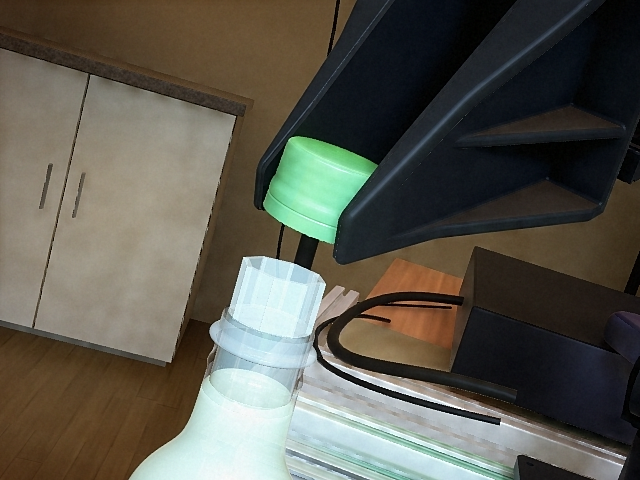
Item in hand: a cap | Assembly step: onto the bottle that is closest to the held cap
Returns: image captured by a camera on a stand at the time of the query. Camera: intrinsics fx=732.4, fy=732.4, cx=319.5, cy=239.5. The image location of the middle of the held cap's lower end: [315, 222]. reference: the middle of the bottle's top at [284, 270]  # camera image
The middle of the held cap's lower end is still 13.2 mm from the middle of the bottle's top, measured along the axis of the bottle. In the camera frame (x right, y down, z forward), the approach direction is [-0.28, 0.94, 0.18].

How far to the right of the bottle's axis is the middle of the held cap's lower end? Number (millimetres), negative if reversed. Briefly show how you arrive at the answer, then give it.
Bottom at [315, 222], bottle at [284, 270]
Gap along the axis ≈ 13.2 mm
Pushed straight on, it lands at [299, 276]
Its miss has a component of 16.4 px to the right
Scale that way ≈ 4.26 px/mm
Offset = 16.4 / 4.26 = 3.8 mm
Answer: 3.8
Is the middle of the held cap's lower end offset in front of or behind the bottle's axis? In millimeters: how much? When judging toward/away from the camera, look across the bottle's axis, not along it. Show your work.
Bottom at [315, 222], bottle at [284, 270]
Gap along the axis ≈ 13.2 mm
Pushed straight on, it lands at [299, 276]
Its miss has a component of 1.2 px toward the viewer
Scale that way ≈ 1.0 px/mm
Offset = 1.2 / 1.0 = 1.2 mm
Answer: in front, 1.2 mm
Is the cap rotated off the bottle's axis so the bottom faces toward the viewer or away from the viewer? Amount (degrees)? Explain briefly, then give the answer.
If it were straight, the cap would be seen about 81° from end-on
It's seen about 75° from end-on
Its top leans 81 - 75 = 6° toward the viewer, so its bottom points away from the viewer
Answer: away, 6°
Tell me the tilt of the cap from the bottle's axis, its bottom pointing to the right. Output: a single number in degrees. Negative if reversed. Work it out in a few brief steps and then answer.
Bottom at [315, 222]
10 mm back along its center line: [330, 183]
If it were straight, that would be at [327, 181]
The difference has a component of 3.7 px to the right
At about 4.39 px/mm, that's 3.7 / 4.39 = 0.8 mm
Its top leans asin(0.8 / 10) = 5° that way, so its bottom points to the left
Answer: -5
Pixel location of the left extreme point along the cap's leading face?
[263, 202]
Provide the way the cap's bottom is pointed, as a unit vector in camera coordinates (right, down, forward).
[-0.35, 0.89, 0.28]
